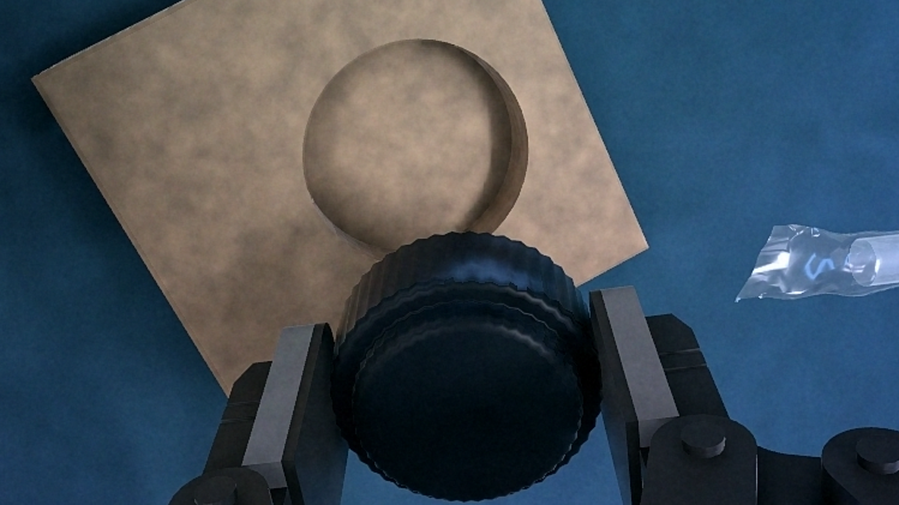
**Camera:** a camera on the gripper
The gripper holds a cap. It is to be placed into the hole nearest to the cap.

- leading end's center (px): (464, 342)
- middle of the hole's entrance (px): (418, 155)
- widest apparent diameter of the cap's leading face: 255 px
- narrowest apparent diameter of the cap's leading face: 213 px
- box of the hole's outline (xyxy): [302, 39, 528, 265]
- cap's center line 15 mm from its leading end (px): (466, 397)
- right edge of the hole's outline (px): (528, 151)
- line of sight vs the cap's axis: 34 degrees
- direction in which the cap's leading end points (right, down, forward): [-0.01, -0.47, 0.88]
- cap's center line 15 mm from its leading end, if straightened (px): (486, 375)
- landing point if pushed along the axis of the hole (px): (427, 285)
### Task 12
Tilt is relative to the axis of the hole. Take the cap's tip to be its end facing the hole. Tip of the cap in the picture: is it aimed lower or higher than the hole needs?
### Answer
higher
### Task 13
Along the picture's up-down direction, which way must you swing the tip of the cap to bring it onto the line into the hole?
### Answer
Downward
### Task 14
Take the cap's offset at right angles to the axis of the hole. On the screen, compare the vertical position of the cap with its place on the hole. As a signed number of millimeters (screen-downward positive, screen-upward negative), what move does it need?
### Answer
-25.4 mm
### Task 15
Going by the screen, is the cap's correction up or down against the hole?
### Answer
The correction is up on the screen.
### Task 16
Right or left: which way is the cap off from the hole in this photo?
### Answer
It's off to the right.
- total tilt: 18 degrees
